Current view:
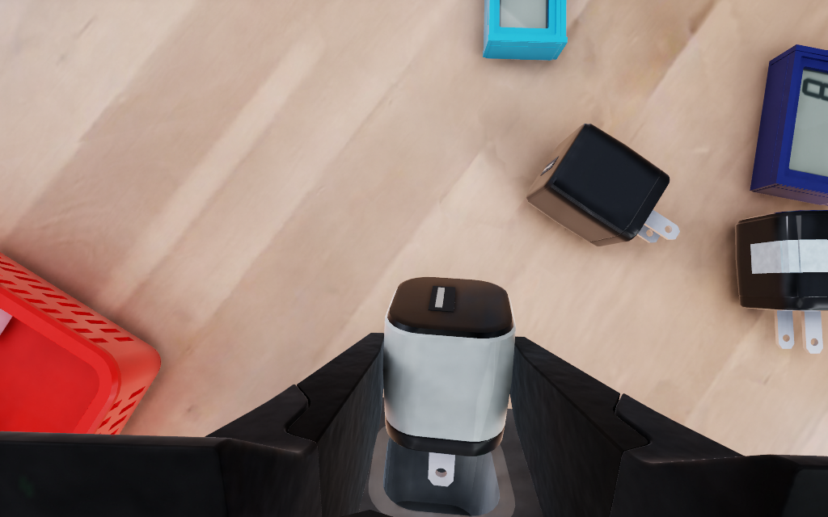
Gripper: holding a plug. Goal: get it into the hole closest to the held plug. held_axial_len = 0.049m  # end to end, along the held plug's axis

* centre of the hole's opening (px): [440, 466]
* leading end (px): [442, 464]
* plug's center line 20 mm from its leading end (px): [445, 402]
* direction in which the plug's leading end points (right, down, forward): [-0.02, 0.94, 0.34]
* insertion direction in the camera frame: [-0.09, 0.96, 0.28]
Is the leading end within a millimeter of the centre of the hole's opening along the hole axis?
no
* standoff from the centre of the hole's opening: 7 mm
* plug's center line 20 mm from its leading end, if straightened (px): [450, 399]
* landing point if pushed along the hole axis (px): [439, 485]
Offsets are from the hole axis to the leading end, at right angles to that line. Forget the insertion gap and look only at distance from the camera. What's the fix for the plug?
Move it away from the camera.
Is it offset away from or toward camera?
Toward
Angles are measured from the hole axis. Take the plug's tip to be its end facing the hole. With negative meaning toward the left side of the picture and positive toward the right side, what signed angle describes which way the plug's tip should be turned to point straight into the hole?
-3.3°
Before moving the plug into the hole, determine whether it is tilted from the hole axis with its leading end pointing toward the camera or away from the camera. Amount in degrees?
4.6 degrees away
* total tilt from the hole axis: 5.6 degrees
